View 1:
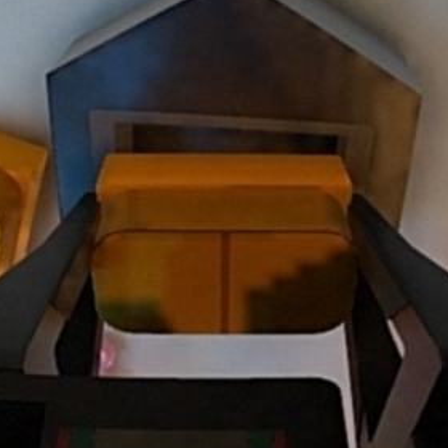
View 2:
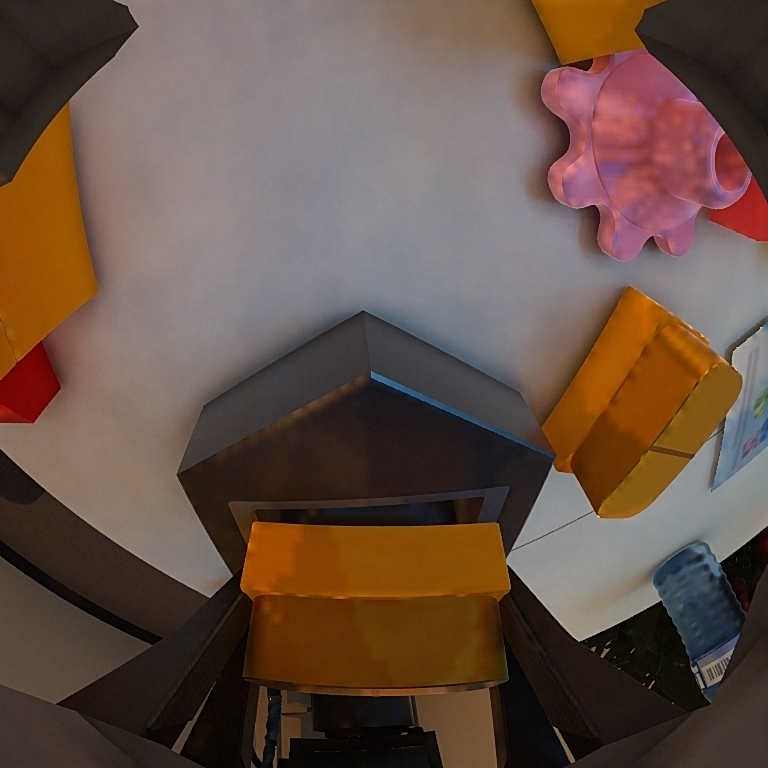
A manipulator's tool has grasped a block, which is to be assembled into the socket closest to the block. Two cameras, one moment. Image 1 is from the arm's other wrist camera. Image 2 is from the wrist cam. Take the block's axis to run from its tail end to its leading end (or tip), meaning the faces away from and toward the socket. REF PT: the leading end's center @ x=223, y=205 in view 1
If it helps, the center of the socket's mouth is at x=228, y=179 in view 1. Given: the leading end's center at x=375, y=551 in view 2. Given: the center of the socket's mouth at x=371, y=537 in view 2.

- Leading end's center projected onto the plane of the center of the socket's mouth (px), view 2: x=373, y=530
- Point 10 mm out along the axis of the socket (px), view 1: x=225, y=198

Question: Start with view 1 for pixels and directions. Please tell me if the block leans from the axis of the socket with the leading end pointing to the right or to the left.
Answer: Left

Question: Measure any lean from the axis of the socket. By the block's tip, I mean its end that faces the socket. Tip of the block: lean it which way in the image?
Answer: Right
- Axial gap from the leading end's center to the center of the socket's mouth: 7.3 mm

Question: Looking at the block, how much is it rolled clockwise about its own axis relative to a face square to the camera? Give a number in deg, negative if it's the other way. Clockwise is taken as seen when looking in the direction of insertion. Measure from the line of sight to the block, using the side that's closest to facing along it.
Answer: 2
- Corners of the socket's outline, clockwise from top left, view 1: x=113, y=121, x=347, y=135, x=335, y=234, x=119, y=219
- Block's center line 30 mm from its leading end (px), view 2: x=375, y=657
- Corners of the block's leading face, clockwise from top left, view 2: x=252, y=520, x=499, y=521, x=475, y=568, x=278, y=567
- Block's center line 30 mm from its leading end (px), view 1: x=224, y=263

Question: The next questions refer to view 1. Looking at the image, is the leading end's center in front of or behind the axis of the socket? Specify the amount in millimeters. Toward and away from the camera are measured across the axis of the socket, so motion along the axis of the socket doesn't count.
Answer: Behind, 4.0 mm

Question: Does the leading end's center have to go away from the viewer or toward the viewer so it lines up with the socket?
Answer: Toward
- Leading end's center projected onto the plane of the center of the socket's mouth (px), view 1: x=225, y=191

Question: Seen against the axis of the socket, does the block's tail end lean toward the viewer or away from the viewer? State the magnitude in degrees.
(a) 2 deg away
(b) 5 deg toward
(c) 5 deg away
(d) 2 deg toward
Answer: b

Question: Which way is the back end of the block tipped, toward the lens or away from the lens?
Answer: Toward the lens
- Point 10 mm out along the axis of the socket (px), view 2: x=374, y=566
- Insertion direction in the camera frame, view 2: [-0.10, -0.57, 0.81]
